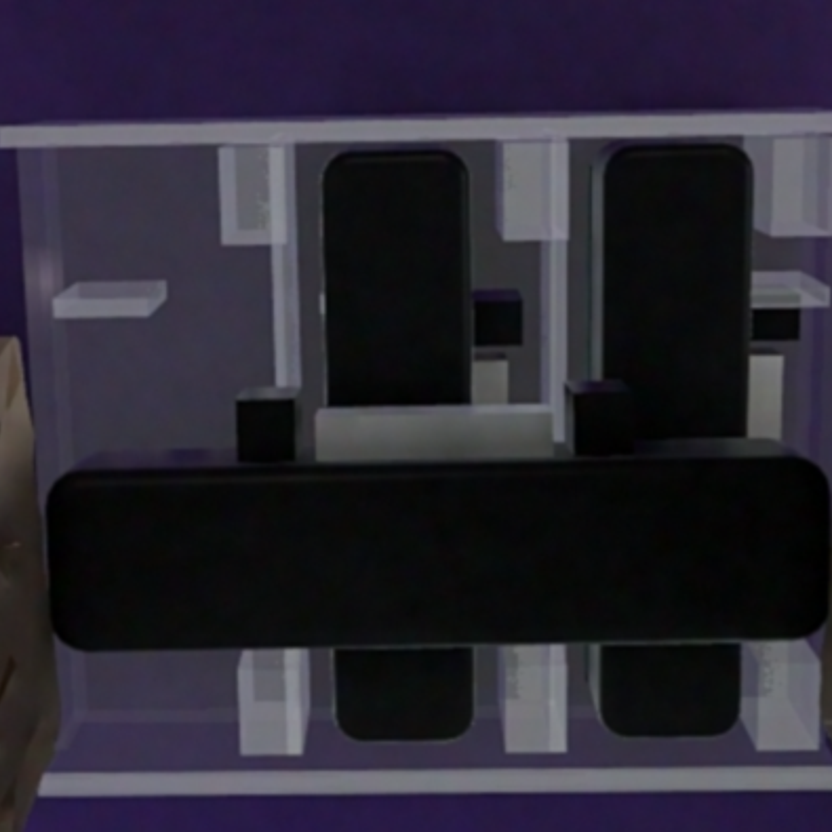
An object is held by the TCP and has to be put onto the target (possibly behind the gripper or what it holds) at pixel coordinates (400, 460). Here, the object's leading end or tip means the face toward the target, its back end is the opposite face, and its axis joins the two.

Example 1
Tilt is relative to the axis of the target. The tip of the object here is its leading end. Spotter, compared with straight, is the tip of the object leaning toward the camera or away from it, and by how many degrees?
Away from the camera, 5°

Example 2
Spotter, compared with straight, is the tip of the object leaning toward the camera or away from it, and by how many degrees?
Away from the camera, 5°

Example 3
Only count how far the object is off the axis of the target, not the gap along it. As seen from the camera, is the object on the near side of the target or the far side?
near

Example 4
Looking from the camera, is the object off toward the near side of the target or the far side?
Near side

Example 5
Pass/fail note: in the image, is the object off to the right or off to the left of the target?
Off to the right

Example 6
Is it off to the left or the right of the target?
right

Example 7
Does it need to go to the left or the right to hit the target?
left
